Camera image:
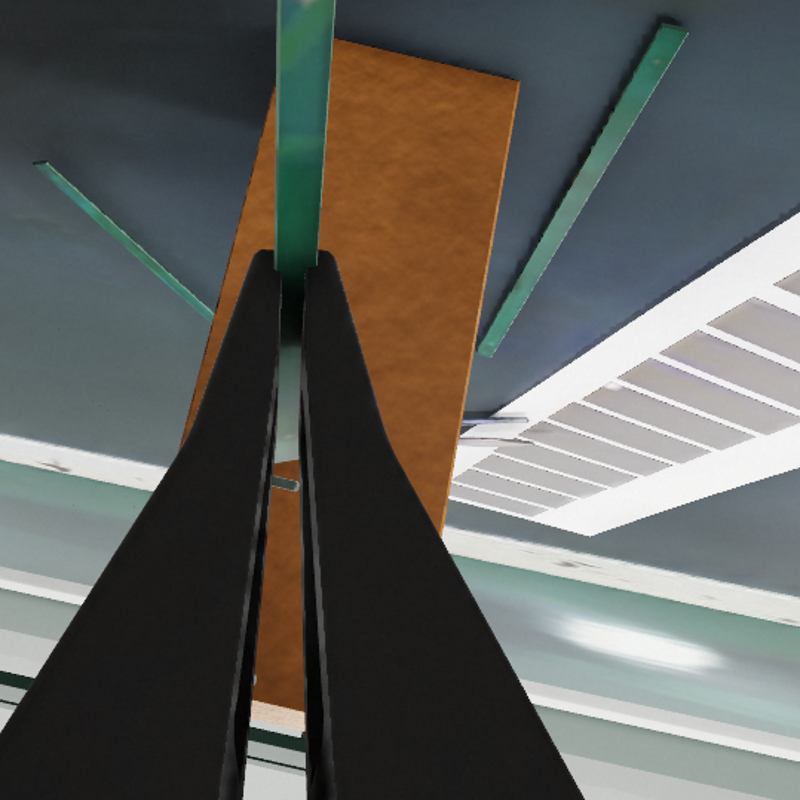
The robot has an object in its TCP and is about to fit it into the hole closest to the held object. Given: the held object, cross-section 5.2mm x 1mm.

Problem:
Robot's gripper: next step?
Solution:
Swing the object's rear end 6° right and 7° towards the camera, pivoting on its leading end. Turn it 23° clockwise, as seen from its rear end. Then slide it straight in.
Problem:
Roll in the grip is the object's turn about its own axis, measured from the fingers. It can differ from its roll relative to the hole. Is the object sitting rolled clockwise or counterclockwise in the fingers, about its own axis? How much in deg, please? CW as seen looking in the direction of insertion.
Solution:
13° counterclockwise
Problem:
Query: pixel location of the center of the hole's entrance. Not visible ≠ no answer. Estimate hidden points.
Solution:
(280, 482)
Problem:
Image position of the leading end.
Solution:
(287, 458)
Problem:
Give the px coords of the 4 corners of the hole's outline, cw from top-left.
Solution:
(265, 474), (297, 482), (295, 491), (263, 483)
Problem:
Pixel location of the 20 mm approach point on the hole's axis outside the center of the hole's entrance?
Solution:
(290, 451)
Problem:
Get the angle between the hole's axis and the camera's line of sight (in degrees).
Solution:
15
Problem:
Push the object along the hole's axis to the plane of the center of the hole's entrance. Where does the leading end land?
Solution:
(279, 483)
